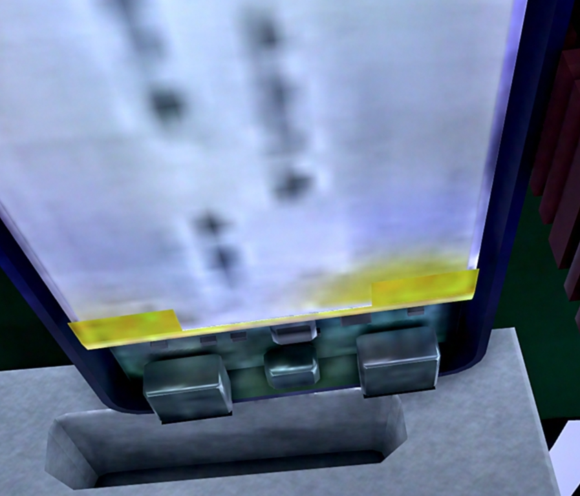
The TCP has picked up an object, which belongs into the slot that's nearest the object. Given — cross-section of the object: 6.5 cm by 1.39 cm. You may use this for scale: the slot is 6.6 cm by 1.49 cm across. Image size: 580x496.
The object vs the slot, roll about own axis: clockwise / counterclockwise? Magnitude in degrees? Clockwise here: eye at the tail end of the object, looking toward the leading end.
Counterclockwise, 1 deg
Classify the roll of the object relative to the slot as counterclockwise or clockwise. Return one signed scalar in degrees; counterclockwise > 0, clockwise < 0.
1
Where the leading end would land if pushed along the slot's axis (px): (296, 398)
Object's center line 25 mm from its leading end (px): (279, 307)
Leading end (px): (294, 377)
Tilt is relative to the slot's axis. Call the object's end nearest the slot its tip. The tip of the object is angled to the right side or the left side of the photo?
It is angled to the right side.
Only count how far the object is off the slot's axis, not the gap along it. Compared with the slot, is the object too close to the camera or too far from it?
Too far
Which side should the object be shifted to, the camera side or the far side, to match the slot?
The camera side, 5.0 mm.
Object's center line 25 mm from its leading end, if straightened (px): (290, 307)
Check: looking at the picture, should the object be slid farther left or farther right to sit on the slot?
Farther left
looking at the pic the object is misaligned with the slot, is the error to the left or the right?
to the right
